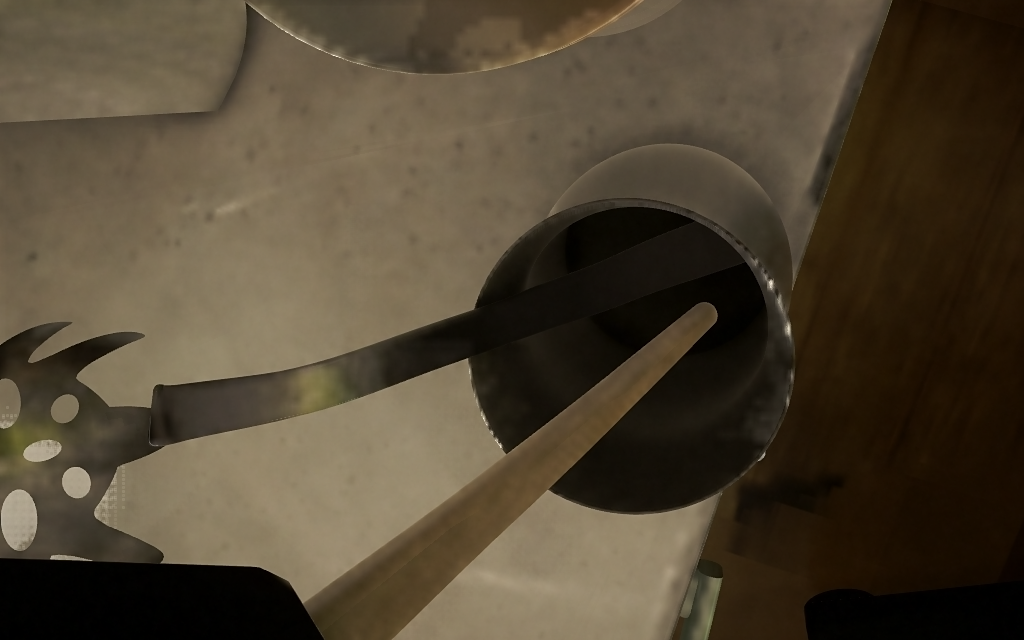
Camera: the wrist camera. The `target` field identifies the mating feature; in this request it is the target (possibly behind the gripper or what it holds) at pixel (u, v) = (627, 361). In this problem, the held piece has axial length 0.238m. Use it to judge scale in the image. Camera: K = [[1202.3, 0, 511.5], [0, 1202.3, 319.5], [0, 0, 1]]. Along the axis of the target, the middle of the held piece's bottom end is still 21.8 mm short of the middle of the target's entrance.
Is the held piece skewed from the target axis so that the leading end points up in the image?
No
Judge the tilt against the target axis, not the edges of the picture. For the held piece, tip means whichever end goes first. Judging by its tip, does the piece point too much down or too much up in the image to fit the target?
down
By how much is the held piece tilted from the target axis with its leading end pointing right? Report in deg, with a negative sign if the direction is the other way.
+6
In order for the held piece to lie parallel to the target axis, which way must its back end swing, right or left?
Right
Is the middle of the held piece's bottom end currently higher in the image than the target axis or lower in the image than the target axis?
Higher
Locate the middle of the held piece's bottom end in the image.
(705, 314)
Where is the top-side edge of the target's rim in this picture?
(630, 201)
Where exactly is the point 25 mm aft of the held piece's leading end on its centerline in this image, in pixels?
(688, 328)
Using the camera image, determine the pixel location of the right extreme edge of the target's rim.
(791, 369)
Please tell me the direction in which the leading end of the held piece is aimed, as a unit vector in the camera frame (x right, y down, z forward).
[0.29, -0.12, 0.95]
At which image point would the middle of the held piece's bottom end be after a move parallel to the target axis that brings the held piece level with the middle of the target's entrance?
(709, 294)
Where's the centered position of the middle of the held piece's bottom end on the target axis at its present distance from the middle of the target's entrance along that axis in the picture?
(617, 385)
